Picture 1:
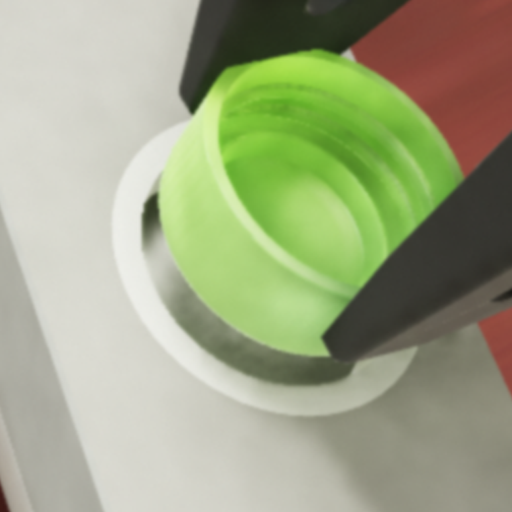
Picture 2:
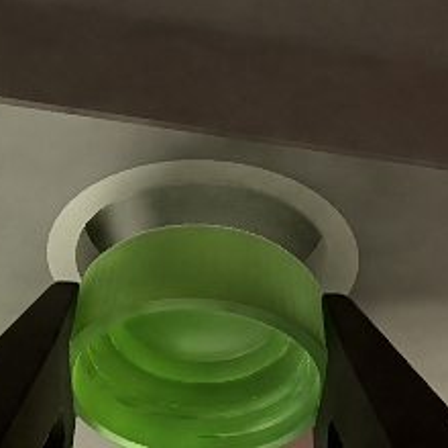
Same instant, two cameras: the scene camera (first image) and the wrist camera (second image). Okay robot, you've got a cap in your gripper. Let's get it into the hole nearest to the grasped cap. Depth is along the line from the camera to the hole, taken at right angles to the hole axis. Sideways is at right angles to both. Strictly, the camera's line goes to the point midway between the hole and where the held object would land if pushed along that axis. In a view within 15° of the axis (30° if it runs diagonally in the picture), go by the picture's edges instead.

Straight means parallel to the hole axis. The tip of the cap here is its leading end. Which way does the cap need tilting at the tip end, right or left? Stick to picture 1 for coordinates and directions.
Right
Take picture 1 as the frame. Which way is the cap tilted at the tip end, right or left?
Left
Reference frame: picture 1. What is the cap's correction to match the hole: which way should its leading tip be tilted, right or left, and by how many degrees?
Right, 2 degrees
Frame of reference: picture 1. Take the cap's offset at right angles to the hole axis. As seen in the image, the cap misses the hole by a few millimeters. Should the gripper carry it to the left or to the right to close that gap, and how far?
To the right, 1 mm
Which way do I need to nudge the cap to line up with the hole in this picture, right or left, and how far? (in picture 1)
Right, 1 mm
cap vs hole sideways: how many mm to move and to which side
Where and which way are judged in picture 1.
1 mm, right
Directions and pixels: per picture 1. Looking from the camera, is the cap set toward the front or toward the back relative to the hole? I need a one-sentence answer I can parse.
It is set toward the front.
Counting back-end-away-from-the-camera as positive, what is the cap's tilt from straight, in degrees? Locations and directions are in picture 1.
4 degrees
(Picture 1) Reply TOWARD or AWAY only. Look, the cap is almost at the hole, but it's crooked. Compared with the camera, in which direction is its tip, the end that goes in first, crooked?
TOWARD
